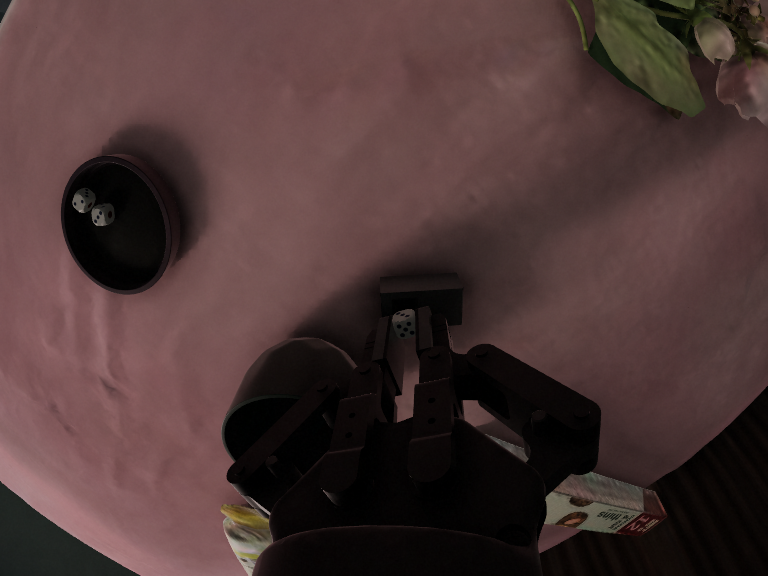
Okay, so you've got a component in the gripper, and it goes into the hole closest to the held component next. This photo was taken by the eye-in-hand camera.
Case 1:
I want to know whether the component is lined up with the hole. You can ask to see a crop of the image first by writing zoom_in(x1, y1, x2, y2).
zoom_in(350, 260, 450, 360)
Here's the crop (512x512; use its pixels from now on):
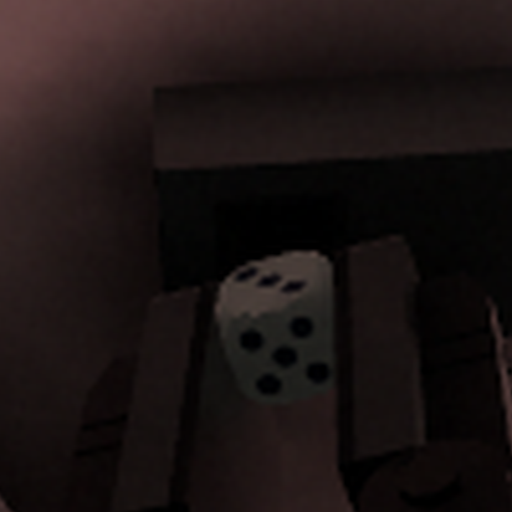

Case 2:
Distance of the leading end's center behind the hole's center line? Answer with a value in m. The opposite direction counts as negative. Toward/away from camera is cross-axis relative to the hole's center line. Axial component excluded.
0.000

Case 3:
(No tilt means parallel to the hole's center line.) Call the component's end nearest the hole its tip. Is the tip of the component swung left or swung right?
It's swung right.

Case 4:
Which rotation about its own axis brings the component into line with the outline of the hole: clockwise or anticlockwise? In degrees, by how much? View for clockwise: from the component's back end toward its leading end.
16.6 deg clockwise

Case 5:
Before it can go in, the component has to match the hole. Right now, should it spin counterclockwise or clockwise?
clockwise
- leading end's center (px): (289, 300)
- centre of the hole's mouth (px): (283, 254)
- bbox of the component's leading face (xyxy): [219, 239, 357, 358]
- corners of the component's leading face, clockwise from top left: (219, 268), (325, 239), (357, 331), (254, 358)
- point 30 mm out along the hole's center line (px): (308, 421)
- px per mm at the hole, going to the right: 9.9
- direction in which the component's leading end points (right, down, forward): [0.09, -0.42, 0.90]
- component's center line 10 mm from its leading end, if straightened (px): (297, 354)
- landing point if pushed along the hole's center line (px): (282, 257)
